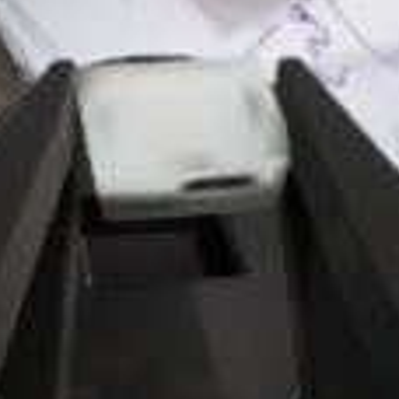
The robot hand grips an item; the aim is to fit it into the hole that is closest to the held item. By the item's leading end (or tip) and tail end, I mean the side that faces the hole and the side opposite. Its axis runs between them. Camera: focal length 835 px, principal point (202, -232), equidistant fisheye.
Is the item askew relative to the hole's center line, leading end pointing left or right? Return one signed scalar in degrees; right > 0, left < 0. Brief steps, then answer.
Leading end at (180, 166)
10 mm back along its center line: (181, 137)
If it were straight, that would be at (180, 135)
The difference has a component of 0.2 px right
At about 7.62 px/mm, that's 0.2 / 7.62 = 0.0 mm
Its tail end leans asin(0.0 / 10) = 0° that way
=> 0
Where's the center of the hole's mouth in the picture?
(157, 235)
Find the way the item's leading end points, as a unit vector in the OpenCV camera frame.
[-0.03, 0.78, 0.63]
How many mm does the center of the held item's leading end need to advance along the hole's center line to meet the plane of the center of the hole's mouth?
28.8 mm
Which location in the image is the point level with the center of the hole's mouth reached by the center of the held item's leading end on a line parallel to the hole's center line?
(180, 235)
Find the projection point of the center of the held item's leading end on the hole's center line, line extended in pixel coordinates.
(152, 167)
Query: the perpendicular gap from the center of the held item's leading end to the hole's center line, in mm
3.9
